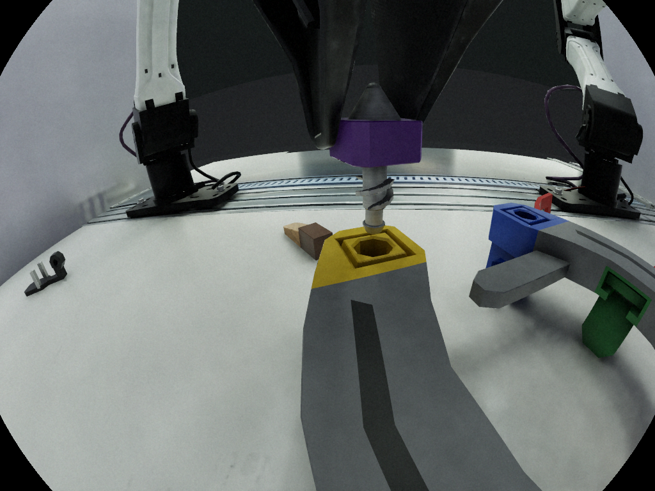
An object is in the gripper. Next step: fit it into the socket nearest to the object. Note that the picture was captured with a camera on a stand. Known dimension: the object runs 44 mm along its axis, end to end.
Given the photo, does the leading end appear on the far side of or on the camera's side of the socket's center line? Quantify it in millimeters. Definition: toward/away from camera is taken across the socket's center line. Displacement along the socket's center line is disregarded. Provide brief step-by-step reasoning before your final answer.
Leading end at (373, 230), socket at (373, 245)
Gap along the axis ≈ 5.1 mm
Pushed straight in, it lands at (373, 244)
Its miss has a component of 0.5 px away from the camera
Scale that way ≈ 1.46 px/mm
Offset = 0.5 / 1.46 = 0.3 mm
Answer: 0.3 mm to the far side
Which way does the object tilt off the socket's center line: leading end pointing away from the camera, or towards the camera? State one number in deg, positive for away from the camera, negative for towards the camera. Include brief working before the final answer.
If it were straight, the object would be seen about 65° from end-on
It's seen about 62° from end-on
Its upper end leans 65 - 62 = 3° towards the camera, so its leading end points away from the camera
Answer: 3
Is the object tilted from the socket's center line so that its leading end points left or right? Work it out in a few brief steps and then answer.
Leading end at (373, 230)
30 mm back along its center line: (374, 133)
If it were straight, that would be at (370, 133)
The difference has a component of 3.9 px right
At about 3.64 px/mm, that's 3.9 / 3.64 = 1.1 mm
Its upper end leans asin(1.1 / 30) = 2° that way, so its leading end points left
Answer: Left
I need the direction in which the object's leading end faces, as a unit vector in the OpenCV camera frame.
[0.06, 0.85, 0.52]
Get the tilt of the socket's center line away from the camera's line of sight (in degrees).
62
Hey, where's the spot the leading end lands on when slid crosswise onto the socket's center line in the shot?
(373, 231)
